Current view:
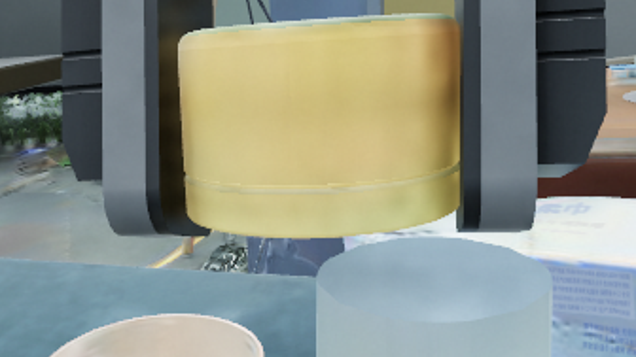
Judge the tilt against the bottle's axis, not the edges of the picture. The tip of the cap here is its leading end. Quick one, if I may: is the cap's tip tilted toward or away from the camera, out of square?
Toward
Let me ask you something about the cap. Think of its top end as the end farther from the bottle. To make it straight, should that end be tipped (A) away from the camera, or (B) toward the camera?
B
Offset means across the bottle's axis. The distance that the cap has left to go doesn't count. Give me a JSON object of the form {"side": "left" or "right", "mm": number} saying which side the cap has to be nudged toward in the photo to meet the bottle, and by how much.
{"side": "right", "mm": 13}
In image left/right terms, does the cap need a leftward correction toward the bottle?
No
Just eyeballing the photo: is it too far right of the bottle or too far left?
It's too far left.
